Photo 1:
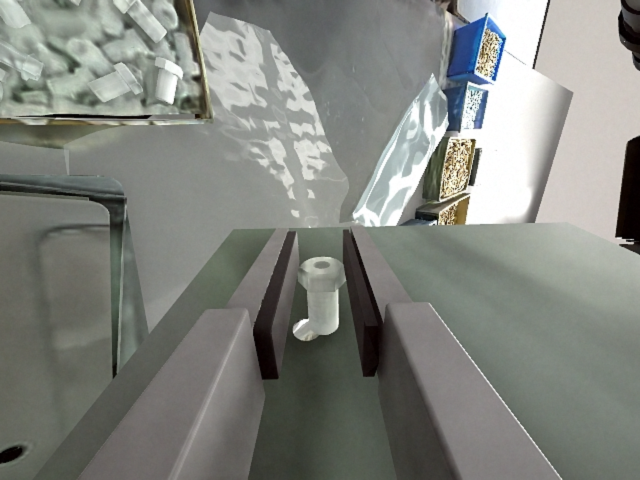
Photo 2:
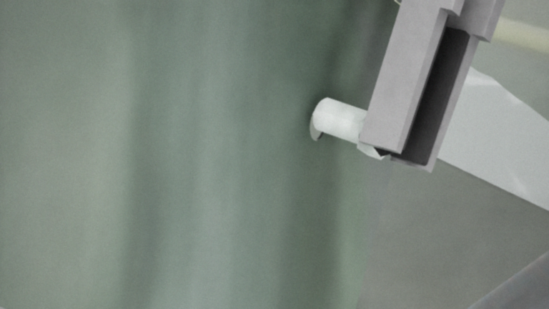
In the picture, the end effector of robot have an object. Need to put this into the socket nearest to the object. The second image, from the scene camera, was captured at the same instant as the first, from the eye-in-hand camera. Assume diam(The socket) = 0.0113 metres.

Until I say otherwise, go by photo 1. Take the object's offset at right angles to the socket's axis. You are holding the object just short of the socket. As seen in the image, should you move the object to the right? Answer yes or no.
No

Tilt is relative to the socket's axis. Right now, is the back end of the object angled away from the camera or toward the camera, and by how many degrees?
Away from the camera, 9 degrees

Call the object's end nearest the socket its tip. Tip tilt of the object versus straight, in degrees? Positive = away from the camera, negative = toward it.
-9°

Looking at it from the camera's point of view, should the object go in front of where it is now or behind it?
behind

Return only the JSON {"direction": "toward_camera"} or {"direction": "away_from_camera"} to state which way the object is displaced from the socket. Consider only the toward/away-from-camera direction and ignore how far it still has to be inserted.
{"direction": "toward_camera"}
